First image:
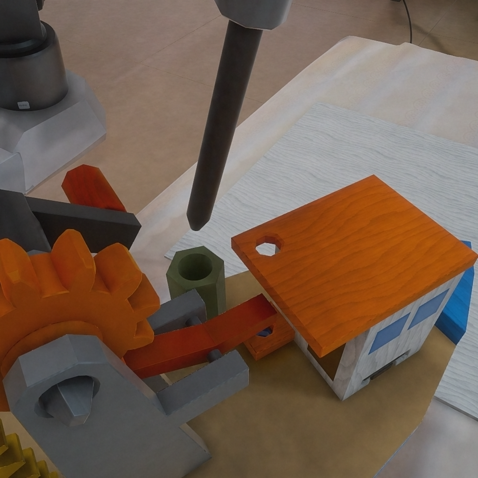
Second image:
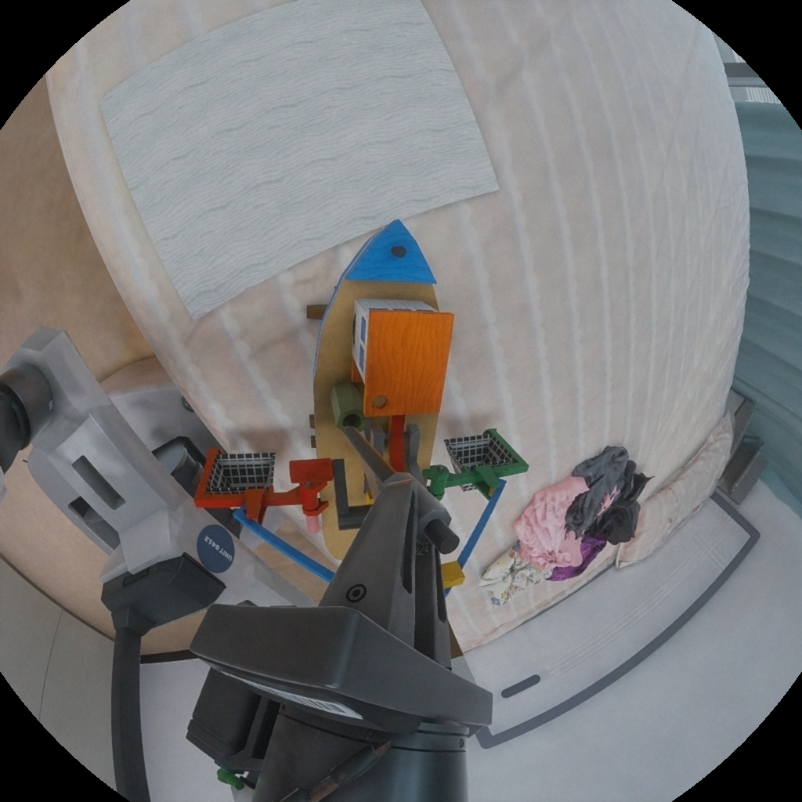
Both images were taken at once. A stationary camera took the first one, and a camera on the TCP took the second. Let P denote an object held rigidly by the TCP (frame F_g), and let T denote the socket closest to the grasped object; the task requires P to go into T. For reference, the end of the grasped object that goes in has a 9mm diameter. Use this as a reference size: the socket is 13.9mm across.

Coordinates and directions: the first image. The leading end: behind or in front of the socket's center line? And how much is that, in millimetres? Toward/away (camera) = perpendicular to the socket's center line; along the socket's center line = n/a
7 mm behind
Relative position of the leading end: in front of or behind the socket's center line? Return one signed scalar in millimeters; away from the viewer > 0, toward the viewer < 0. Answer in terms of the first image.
7
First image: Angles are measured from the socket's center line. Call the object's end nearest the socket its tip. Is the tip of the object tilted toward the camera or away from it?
away
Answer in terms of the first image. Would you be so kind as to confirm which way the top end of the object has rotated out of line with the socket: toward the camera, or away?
Toward
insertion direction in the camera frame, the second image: [-0.27, -0.46, 0.84]
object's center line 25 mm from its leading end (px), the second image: (359, 443)
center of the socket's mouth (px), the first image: (195, 266)
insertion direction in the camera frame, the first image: [0.01, 0.68, 0.73]
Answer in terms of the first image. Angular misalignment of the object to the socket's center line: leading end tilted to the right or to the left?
left
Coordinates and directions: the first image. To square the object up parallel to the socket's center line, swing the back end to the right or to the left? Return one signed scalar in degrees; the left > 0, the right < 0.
14
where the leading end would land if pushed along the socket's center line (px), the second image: (344, 417)
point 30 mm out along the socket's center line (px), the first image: (188, 211)
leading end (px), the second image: (347, 428)
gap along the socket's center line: 15 mm
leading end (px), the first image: (195, 227)
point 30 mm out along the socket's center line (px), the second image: (358, 446)
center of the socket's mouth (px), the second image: (352, 422)
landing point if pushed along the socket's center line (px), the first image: (198, 253)
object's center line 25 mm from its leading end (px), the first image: (207, 179)
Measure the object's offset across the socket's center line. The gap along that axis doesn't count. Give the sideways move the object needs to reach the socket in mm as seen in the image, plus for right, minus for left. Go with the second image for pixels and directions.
+4 mm
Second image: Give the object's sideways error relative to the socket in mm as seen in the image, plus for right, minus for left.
-4 mm
